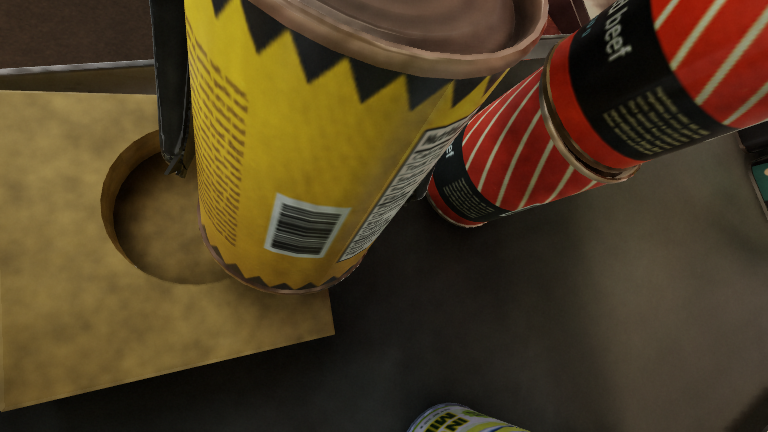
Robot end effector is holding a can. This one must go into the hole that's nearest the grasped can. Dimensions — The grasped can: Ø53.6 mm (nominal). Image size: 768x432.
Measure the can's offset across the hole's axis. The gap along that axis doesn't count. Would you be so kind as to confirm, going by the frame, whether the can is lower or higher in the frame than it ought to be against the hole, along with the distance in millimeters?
Lower, 5.4 mm
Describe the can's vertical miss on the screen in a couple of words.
Too far down
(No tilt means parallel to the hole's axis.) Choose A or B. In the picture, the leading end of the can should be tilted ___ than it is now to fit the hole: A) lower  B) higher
B
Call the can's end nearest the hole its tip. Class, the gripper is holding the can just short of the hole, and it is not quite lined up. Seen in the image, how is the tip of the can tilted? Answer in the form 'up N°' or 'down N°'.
down 15°
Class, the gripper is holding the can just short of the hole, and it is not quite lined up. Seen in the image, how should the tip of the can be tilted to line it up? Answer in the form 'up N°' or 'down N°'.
up 15°
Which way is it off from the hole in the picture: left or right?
Right
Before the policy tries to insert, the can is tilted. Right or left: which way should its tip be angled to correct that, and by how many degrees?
Left, 3 degrees
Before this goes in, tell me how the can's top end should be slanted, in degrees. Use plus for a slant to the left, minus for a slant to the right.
-3°
